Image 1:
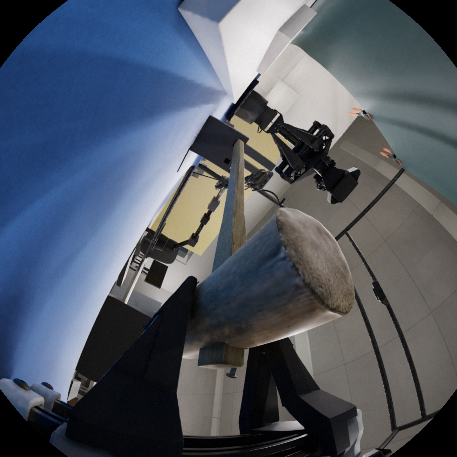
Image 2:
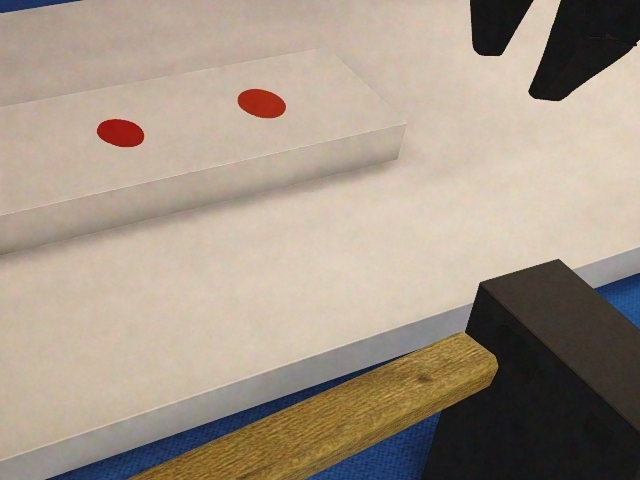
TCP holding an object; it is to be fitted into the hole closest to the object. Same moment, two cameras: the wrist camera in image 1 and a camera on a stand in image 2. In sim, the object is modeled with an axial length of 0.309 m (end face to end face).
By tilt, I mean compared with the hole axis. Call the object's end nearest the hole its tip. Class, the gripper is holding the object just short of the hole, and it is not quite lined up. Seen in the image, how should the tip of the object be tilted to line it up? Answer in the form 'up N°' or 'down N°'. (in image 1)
down 9.1°
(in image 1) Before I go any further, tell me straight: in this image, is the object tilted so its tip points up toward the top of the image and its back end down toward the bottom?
Yes
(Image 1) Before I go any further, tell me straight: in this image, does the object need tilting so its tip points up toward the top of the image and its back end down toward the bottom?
No
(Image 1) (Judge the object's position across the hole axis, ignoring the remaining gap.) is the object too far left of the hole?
no
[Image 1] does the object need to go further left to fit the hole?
yes
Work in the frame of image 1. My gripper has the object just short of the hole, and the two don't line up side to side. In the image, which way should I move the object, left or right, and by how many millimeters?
Left, 2 mm
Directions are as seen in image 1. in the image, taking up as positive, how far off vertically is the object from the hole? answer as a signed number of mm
+3 mm
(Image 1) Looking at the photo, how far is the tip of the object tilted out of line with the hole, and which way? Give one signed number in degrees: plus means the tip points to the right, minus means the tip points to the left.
2.6°
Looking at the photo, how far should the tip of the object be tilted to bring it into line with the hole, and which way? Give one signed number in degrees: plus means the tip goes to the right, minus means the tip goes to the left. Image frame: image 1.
-2.6°
